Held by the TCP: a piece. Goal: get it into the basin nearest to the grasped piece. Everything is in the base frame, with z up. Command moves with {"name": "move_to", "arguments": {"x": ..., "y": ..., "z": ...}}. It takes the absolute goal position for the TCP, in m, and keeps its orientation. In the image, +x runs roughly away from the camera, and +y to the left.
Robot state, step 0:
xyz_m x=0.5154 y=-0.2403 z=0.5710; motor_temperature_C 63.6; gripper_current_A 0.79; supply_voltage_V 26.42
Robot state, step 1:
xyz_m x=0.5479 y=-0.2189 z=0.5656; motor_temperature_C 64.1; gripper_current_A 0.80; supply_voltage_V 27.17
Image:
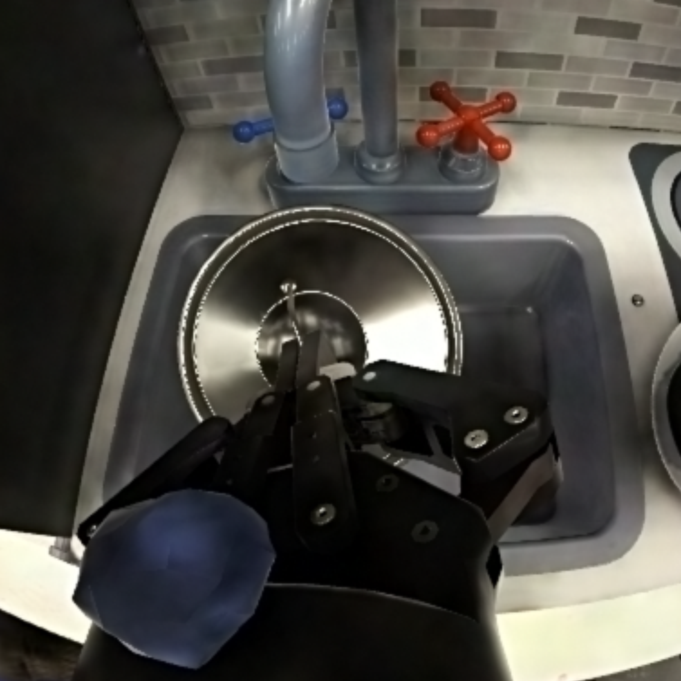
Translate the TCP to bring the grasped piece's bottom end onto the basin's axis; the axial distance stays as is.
{"name": "move_to", "arguments": {"x": 0.5416, "y": -0.2410, "z": 0.5656}}
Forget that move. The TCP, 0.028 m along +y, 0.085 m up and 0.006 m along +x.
{"name": "move_to", "arguments": {"x": 0.5539, "y": -0.1909, "z": 0.6506}}
